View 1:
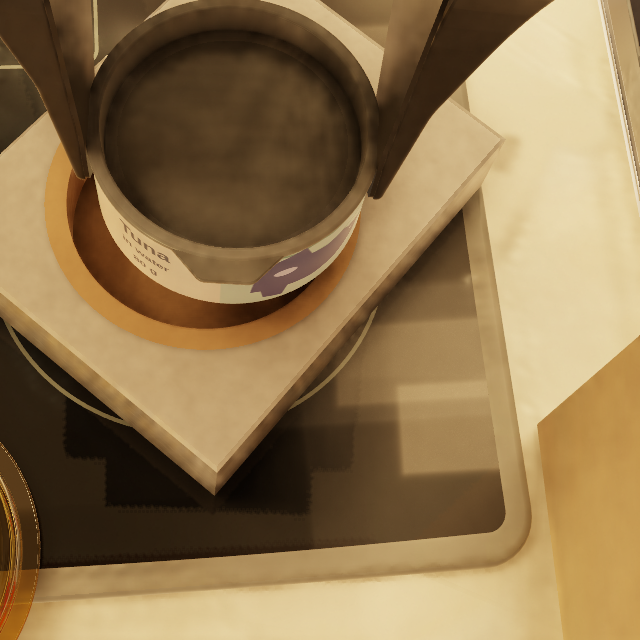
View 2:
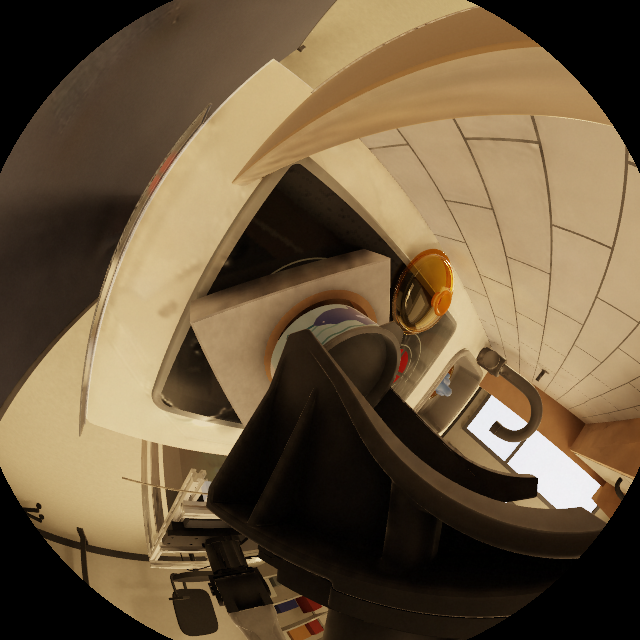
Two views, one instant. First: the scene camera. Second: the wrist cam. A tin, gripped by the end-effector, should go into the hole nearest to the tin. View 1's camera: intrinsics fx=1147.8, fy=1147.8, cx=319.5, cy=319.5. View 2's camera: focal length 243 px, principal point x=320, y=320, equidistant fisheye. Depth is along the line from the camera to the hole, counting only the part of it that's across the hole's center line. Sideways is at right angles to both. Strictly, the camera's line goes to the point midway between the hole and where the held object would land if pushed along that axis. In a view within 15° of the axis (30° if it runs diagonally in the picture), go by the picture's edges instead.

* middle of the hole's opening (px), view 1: x=205, y=200
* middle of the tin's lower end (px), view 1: x=231, y=179
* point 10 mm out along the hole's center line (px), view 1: x=205, y=182
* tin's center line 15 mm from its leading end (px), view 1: x=233, y=151
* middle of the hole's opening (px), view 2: x=326, y=350
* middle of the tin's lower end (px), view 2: x=324, y=356
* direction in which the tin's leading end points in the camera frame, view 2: [-0.47, -0.42, 0.78]
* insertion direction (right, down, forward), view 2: [-0.45, -0.43, 0.78]
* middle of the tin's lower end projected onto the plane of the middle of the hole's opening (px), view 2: x=317, y=349
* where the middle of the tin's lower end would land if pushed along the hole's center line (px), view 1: x=230, y=194
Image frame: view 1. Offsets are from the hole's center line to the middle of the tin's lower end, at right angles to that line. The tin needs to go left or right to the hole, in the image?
Left
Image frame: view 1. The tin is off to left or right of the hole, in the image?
Right
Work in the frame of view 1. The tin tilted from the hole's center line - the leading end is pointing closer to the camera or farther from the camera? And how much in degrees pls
1.1° farther
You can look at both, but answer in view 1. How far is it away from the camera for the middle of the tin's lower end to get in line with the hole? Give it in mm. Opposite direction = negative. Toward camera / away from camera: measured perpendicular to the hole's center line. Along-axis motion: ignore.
-2
